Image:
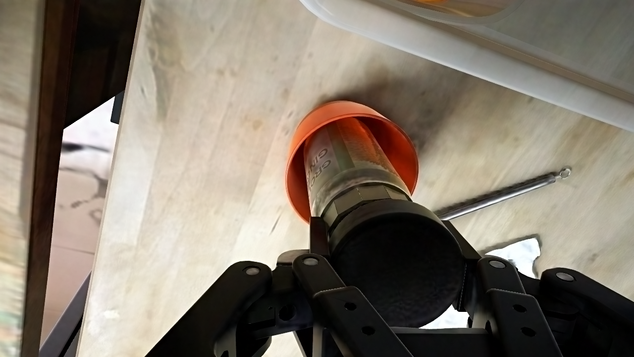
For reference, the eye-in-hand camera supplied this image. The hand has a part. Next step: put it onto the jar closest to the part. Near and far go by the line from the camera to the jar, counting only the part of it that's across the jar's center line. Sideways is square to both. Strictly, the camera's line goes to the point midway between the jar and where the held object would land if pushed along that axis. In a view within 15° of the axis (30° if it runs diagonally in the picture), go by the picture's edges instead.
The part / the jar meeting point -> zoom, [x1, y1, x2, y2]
[290, 147, 500, 357]
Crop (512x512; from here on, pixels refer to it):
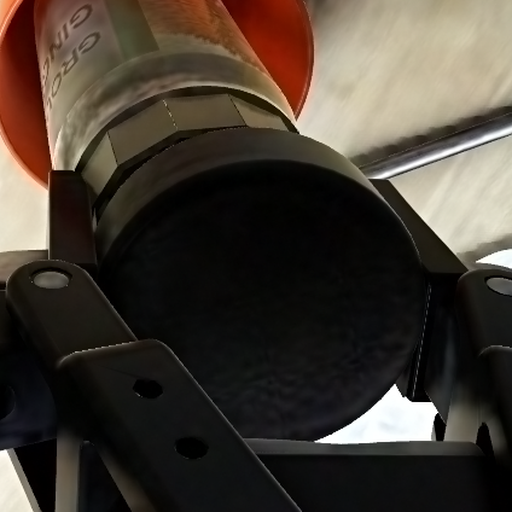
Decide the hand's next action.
Swing the part's tail end 11° away from the viewer, pivoting on its leading end. Shift the part 2.7 mm to the left. Then guide it straight on.
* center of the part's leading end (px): (239, 267)
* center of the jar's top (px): (206, 233)
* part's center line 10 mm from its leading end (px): (252, 300)
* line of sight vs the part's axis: 31°
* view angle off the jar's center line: 39°
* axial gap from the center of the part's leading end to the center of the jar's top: 10.6 mm
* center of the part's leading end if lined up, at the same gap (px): (223, 273)
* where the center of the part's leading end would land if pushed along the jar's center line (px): (222, 228)
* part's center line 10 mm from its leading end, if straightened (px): (258, 309)
